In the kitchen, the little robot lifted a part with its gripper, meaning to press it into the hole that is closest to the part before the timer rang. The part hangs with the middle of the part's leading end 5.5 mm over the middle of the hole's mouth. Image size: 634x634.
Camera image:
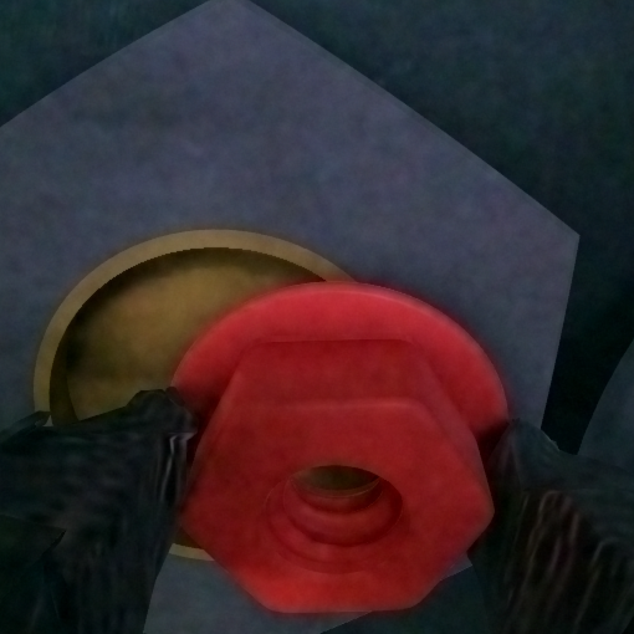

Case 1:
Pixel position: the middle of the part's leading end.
(336, 438)
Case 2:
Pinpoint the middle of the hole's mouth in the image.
(221, 419)
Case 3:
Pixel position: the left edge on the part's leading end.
(169, 436)
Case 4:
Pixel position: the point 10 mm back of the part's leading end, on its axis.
(335, 503)
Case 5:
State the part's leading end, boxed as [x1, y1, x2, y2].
[168, 277, 505, 557]
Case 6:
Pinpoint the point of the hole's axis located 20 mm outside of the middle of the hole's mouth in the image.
(215, 546)
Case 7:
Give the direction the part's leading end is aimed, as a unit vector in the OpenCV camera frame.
[-0.05, -0.42, 0.91]
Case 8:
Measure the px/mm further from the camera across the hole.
8.0
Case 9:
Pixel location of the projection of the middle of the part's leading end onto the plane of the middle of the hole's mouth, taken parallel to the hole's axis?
(330, 410)
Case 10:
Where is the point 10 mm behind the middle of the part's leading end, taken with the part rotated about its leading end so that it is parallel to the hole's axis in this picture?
(350, 499)
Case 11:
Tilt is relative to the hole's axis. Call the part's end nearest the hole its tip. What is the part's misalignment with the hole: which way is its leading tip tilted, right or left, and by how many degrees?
Right, 7.7 degrees
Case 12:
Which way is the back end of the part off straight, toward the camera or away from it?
Away from the camera, by 2.0°.
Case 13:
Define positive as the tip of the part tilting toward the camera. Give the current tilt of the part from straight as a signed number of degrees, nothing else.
2.0
